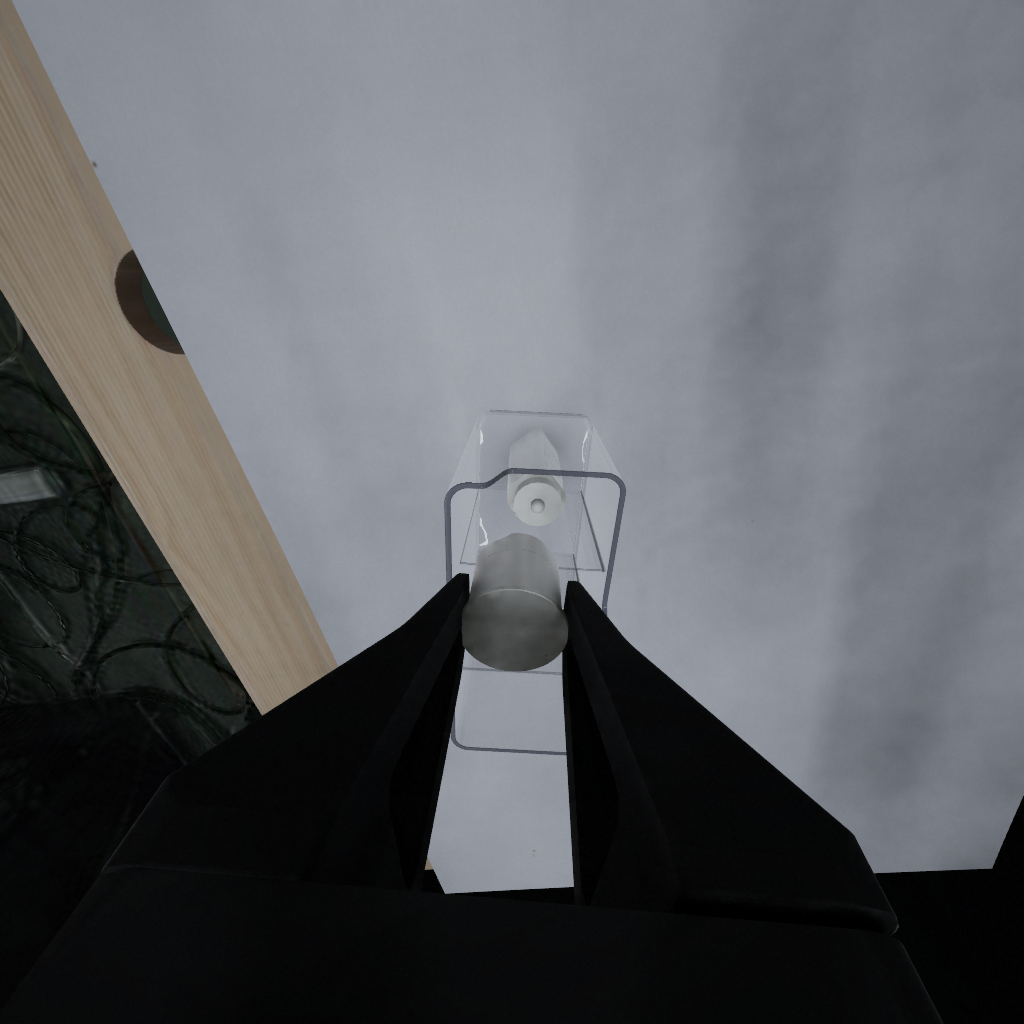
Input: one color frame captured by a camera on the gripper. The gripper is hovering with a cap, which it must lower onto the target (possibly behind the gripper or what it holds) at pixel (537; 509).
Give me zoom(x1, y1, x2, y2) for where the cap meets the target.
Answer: zoom(420, 430, 640, 650)
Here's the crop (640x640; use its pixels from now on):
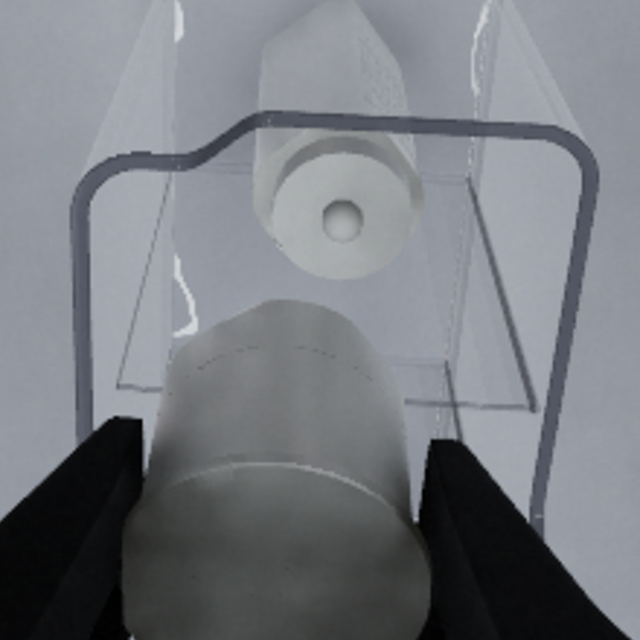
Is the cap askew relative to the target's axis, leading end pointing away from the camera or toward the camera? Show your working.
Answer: Leading end at (283, 401)
20 mm back along its center line: (274, 539)
If it were straight, that would be at (278, 530)
The difference has a component of 9.3 px away from the camera
At about 9.16 px/mm, that's 9.3 / 9.16 = 1.0 mm
Its back end leans asin(1.0 / 20) = 3° that way, so its leading end points toward the camera
Answer: Toward
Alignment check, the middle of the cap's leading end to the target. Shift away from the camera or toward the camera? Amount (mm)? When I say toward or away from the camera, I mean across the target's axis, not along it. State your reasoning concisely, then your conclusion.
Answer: Leading end at (283, 401), target at (342, 230)
Gap along the axis ≈ 46.2 mm
Pushed straight on, it lands at (290, 207)
Its miss has a component of 23.1 px toward the camera
Scale that way ≈ 6.79 px/mm
Offset = 23.1 / 6.79 = 3.4 mm
Answer: Away, 3.4 mm
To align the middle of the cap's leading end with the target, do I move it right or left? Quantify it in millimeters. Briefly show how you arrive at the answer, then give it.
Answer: Leading end at (283, 401), target at (342, 230)
Gap along the axis ≈ 46.2 mm
Pushed straight on, it lands at (290, 207)
Its miss has a component of 51.8 px left
Scale that way ≈ 7.53 px/mm
Offset = 51.8 / 7.53 = 6.9 mm
Answer: Right, 6.9 mm
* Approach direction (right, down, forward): [0.03, -0.44, 0.90]
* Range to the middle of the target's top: 17.3 cm
